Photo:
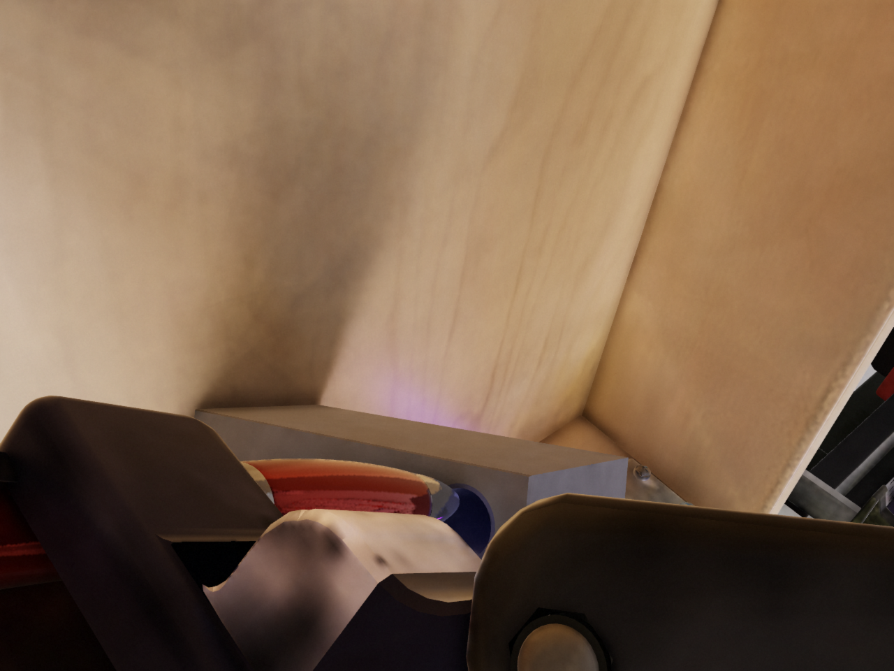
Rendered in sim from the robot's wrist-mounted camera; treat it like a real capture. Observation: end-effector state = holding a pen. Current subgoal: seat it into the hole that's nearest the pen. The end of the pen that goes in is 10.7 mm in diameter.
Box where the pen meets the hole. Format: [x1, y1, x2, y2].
[310, 380, 540, 610]
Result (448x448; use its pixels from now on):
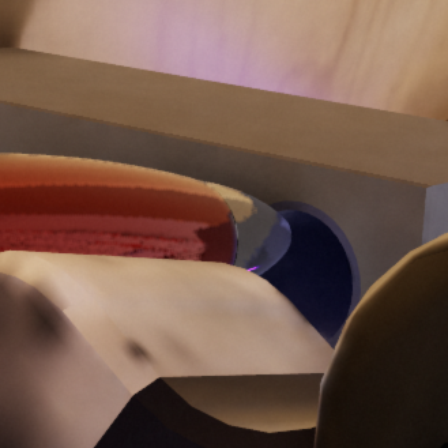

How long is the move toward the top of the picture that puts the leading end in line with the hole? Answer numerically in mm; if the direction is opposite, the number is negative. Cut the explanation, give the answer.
-4.1

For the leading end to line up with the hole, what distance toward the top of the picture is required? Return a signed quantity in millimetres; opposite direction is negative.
-4.1

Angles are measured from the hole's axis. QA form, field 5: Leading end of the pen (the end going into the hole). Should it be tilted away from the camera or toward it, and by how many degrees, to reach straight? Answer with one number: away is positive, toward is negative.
-7.5°

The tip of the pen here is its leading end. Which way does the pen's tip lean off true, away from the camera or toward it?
Away

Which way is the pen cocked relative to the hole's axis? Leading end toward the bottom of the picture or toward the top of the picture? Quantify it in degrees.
Down, 3.6°
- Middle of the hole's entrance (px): (294, 279)
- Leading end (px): (274, 235)
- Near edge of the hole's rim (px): (350, 267)
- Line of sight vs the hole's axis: 35.9°
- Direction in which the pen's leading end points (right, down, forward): [0.49, 0.14, 0.86]
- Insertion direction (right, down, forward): [0.58, 0.04, 0.81]
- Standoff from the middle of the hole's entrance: 2.0 mm
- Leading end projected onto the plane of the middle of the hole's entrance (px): (287, 233)
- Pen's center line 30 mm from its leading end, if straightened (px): (39, 283)
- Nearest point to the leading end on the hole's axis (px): (281, 282)
